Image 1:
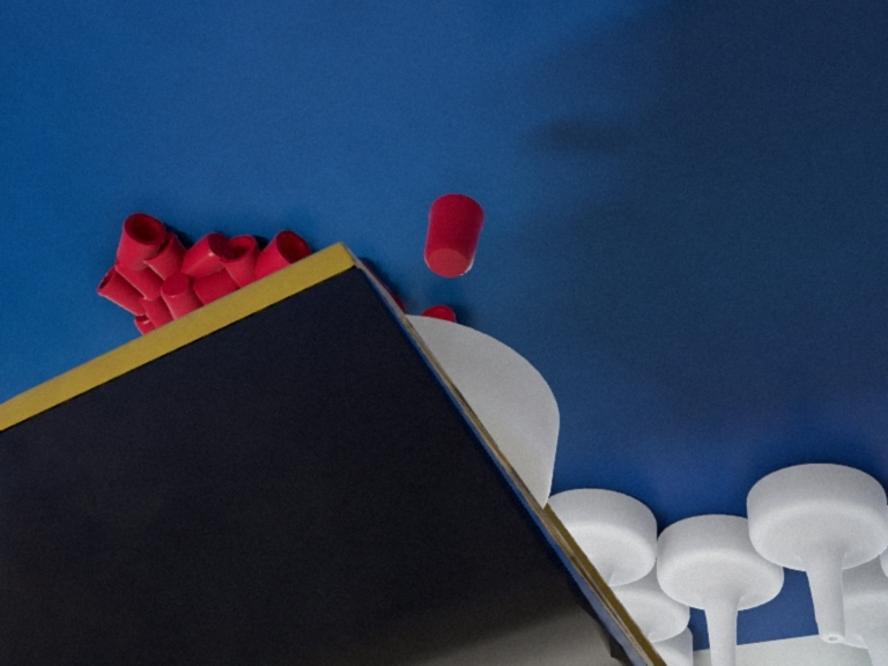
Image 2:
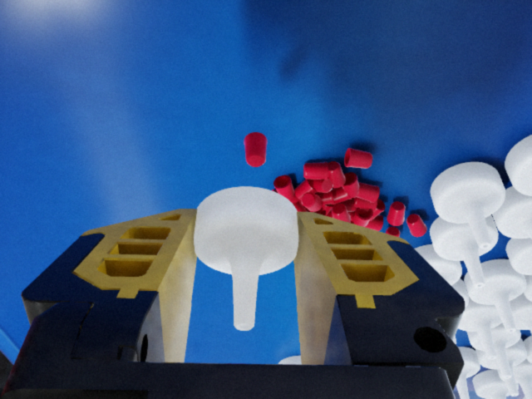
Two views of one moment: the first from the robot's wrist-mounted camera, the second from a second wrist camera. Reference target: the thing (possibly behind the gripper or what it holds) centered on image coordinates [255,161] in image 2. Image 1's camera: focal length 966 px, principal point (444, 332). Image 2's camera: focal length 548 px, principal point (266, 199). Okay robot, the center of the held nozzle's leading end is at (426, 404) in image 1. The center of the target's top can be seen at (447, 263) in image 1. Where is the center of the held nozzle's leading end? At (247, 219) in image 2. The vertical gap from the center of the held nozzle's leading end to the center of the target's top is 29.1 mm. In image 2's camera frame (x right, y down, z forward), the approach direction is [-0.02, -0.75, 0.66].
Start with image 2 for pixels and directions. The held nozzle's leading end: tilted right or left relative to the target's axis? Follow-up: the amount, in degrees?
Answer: 1 deg right

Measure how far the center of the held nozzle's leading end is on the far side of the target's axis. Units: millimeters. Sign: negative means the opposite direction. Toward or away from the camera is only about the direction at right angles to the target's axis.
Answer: -3.4

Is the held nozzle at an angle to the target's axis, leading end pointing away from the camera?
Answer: no

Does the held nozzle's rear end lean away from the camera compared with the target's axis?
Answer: yes

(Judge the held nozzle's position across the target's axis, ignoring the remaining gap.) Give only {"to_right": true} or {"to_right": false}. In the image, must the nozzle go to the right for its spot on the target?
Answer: {"to_right": true}

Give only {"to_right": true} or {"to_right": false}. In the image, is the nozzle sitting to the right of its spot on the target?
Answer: {"to_right": false}
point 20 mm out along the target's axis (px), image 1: (426, 368)
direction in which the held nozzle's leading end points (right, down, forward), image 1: [0.19, -0.74, 0.65]
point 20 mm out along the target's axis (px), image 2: (256, 204)
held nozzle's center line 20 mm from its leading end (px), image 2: (245, 275)
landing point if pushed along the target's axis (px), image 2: (247, 154)
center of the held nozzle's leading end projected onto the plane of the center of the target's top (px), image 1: (458, 242)
